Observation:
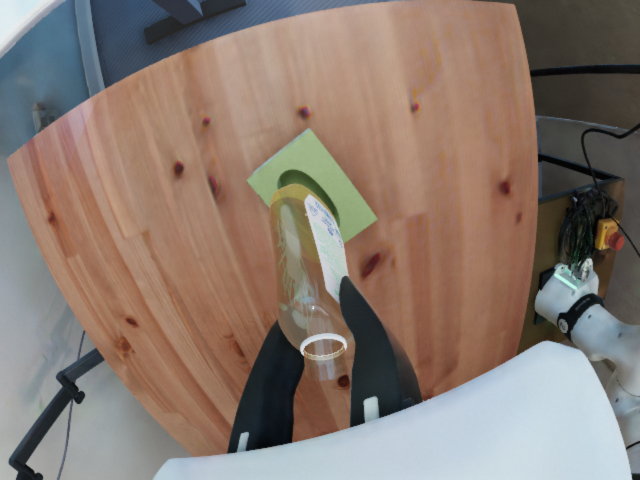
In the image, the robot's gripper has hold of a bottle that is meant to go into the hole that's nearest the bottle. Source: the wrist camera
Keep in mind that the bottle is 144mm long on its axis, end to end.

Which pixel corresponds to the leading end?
[306, 213]
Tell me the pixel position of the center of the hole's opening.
[309, 204]
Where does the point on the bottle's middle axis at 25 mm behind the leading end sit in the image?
[308, 230]
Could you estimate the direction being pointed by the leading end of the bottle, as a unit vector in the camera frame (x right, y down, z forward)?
[-0.10, -0.62, 0.77]
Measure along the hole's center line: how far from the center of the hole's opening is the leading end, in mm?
Hard to tell from this far: about 9 to 38 mm. A closer look would help.
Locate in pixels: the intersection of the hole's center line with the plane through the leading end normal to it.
[310, 214]
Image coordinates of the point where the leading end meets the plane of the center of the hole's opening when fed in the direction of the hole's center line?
[305, 203]
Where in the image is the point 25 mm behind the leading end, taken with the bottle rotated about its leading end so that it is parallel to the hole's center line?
[307, 223]
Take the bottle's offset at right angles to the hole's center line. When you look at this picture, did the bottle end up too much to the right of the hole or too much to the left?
left
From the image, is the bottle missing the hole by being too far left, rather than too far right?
Yes
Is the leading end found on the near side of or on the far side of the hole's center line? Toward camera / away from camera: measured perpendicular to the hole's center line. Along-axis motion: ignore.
near side
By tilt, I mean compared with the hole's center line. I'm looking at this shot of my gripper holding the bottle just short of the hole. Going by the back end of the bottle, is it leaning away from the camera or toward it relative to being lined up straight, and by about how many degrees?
Away from the camera, 16°
